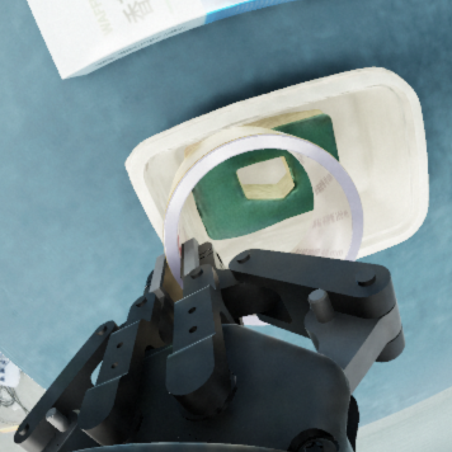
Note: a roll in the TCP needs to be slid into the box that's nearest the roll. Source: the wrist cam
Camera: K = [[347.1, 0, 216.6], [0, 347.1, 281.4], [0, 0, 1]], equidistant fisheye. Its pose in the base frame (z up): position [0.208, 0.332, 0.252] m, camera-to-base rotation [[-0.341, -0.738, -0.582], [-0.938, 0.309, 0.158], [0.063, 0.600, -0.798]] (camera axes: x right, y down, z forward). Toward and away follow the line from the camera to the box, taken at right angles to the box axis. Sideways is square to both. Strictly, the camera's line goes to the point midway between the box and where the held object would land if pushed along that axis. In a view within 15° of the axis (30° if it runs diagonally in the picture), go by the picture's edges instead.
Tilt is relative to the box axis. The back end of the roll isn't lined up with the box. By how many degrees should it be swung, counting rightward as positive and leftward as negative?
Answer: -5°

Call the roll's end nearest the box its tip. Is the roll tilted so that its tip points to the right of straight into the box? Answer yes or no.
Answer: no

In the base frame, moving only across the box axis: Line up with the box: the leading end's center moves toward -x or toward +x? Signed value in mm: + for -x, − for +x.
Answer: +10.2

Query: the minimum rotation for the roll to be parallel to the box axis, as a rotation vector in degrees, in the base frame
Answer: [-3, -8, 0]

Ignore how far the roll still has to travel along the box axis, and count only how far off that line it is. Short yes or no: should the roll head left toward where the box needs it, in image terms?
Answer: No

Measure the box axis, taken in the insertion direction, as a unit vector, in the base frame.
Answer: [0.00, 0.00, -1.00]

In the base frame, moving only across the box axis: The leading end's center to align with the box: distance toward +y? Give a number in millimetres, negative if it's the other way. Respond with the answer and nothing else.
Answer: -32.5

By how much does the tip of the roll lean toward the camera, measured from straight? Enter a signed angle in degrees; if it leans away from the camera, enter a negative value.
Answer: -7°
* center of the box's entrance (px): [300, 194]
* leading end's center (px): [248, 205]
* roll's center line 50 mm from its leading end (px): [265, 236]
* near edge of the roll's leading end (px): [207, 137]
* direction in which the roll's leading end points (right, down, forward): [-0.07, -0.47, 0.88]
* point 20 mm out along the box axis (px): [309, 208]
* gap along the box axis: 12.4 mm
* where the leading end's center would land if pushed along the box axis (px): [245, 197]
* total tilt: 9°
